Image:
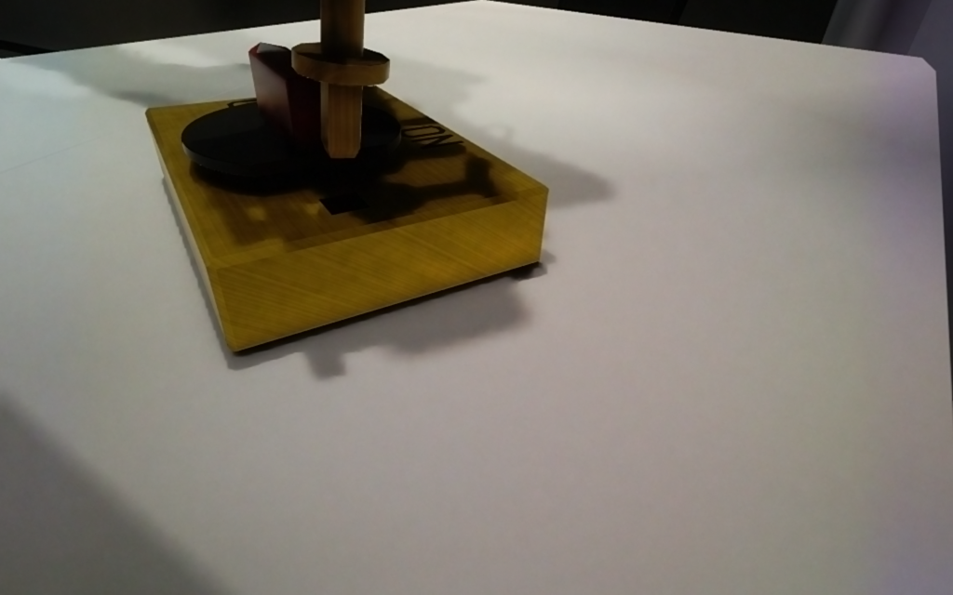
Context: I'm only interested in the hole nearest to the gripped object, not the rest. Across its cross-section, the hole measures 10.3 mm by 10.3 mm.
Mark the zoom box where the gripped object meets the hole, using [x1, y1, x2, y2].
[230, 0, 470, 240]
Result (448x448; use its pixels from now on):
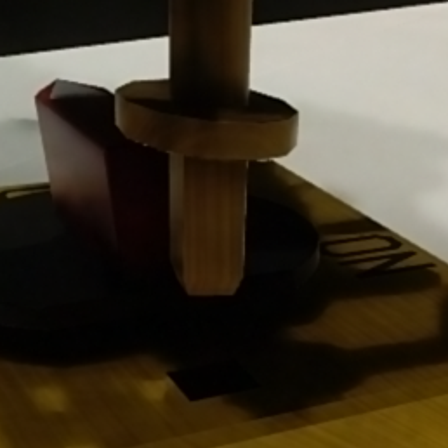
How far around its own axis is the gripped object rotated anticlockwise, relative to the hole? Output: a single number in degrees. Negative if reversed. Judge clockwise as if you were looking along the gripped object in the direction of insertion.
-6
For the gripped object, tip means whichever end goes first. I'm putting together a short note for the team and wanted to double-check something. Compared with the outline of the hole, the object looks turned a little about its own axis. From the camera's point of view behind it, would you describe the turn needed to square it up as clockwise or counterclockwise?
Counterclockwise
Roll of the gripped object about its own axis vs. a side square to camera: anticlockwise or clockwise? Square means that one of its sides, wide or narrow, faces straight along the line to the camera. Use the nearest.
anticlockwise
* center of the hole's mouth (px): [213, 379]
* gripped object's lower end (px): [205, 287]
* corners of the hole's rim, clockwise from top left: [170, 373], [232, 361], [257, 386], [192, 399]
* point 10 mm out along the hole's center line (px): [207, 320]
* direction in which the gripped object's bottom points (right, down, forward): [-0.15, 0.82, 0.55]
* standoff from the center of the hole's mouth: 15.4 mm
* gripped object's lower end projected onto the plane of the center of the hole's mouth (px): [215, 379]
